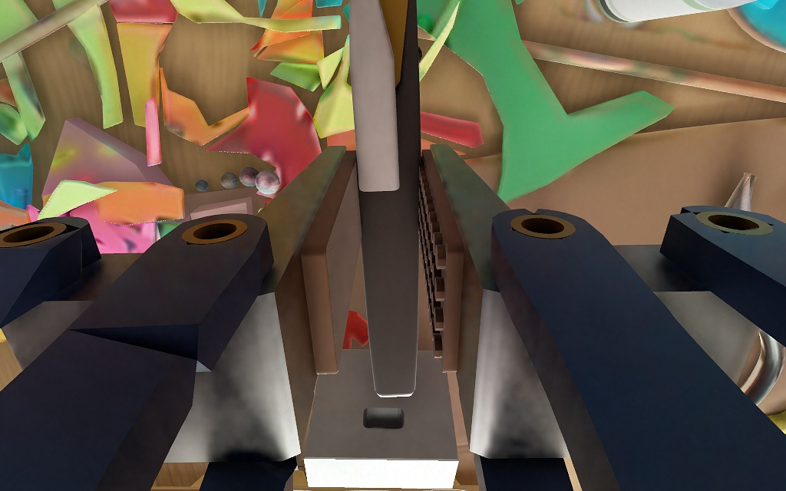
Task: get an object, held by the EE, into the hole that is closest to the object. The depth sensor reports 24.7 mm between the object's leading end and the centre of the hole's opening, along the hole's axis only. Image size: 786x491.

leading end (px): x=395, y=389
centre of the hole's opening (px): x=383, y=417
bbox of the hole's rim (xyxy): [362, 407, 404, 428]
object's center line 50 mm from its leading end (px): x=392, y=300
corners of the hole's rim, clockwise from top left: x=363, y=407, x=404, y=408, x=404, y=428, x=362, y=428
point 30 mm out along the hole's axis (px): x=385, y=371
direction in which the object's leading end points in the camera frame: [0.02, 0.75, 0.66]
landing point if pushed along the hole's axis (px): x=392, y=426
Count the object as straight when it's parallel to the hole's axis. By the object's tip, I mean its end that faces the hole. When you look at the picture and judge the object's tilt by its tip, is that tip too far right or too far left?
The tip is too far right.
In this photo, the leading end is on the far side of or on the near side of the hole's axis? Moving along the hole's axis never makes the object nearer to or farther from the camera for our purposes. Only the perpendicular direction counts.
near side
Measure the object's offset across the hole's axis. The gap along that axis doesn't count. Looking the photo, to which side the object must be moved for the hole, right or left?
Left
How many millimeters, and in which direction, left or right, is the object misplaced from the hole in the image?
3.9 mm, right
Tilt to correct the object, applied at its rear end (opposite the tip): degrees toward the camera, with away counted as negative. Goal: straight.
-6.3°
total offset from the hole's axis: 5.4 mm
